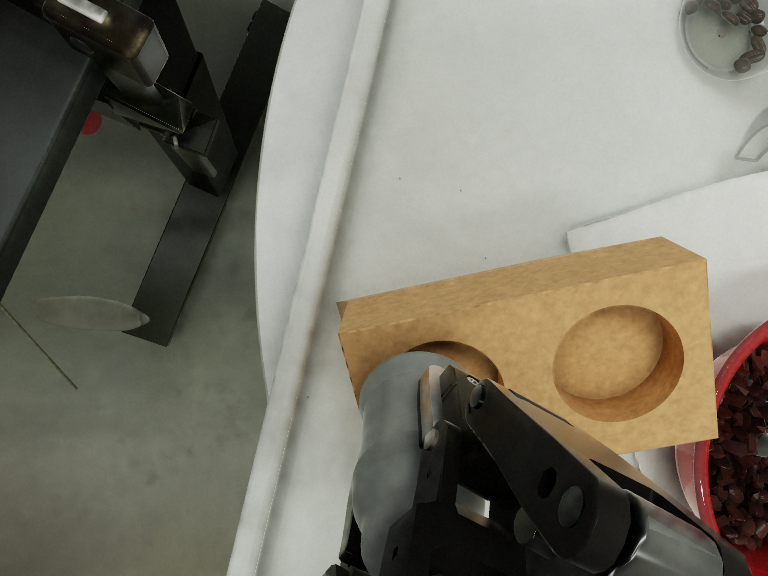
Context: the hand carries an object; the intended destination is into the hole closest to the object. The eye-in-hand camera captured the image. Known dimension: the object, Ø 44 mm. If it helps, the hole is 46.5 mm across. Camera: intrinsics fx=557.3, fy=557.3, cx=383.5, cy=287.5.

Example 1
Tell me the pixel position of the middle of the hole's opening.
(442, 397)

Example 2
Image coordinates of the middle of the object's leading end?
(419, 404)

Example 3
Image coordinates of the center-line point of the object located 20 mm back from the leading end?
(419, 438)

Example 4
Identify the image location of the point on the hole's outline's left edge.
(381, 401)

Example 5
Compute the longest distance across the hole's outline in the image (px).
124

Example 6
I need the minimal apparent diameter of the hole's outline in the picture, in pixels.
110

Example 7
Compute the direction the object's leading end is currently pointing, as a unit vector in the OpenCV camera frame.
[0.07, -0.36, 0.93]

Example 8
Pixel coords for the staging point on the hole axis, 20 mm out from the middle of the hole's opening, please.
(446, 426)

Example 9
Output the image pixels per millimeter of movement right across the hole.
2.7

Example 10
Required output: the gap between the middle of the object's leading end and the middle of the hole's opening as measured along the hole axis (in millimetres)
7.5

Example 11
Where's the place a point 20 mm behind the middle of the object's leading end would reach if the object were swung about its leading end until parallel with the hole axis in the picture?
(420, 435)

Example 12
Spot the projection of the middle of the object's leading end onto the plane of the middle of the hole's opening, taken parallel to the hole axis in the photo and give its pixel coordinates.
(419, 394)

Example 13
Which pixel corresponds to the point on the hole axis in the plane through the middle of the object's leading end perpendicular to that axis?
(443, 408)

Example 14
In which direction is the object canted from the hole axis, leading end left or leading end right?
Right

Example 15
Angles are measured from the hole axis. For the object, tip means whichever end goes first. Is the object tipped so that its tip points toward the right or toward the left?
Its tip points toward the right.

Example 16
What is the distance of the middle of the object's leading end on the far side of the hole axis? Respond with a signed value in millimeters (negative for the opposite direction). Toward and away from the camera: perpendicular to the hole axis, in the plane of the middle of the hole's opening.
-2.0

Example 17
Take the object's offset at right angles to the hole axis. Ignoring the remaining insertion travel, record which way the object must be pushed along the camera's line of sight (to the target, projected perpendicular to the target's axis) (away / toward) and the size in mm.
Away, 2.0 mm

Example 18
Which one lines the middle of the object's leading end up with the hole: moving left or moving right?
Right

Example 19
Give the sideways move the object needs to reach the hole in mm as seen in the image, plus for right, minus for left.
+8.6 mm

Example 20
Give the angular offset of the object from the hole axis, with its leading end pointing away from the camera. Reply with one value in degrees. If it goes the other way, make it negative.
-3
